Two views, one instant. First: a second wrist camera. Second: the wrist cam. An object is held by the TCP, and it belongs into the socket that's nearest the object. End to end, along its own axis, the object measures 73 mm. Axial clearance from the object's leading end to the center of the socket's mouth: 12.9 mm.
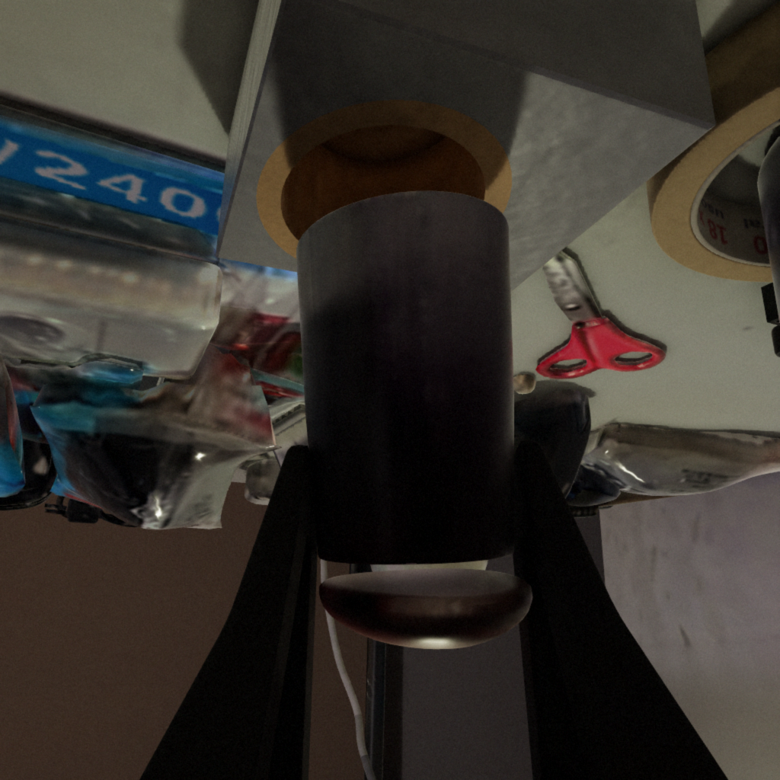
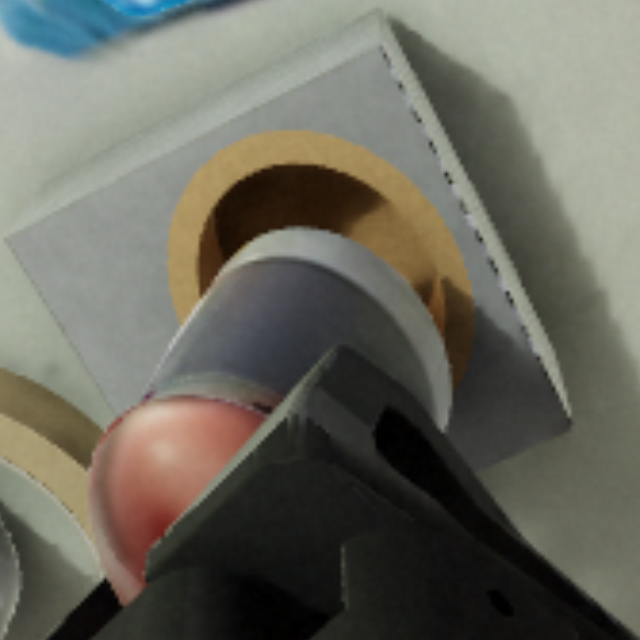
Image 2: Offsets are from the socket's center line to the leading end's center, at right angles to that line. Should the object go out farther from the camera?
No
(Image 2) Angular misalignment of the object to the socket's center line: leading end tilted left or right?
right
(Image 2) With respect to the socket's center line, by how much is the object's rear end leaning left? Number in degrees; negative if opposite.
8.9
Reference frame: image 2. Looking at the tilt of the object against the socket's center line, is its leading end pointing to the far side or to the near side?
far side
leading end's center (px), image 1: (399, 247)
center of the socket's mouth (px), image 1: (380, 207)
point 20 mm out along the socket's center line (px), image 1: (378, 293)
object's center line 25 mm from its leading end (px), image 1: (405, 372)
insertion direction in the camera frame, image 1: [0.02, -0.95, 0.31]
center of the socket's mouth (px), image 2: (321, 296)
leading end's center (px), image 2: (328, 363)
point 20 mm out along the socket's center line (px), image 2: (317, 342)
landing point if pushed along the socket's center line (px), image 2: (331, 332)
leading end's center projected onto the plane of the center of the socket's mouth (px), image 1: (400, 191)
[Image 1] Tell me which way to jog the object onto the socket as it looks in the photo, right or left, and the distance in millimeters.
Left, 4 millimeters
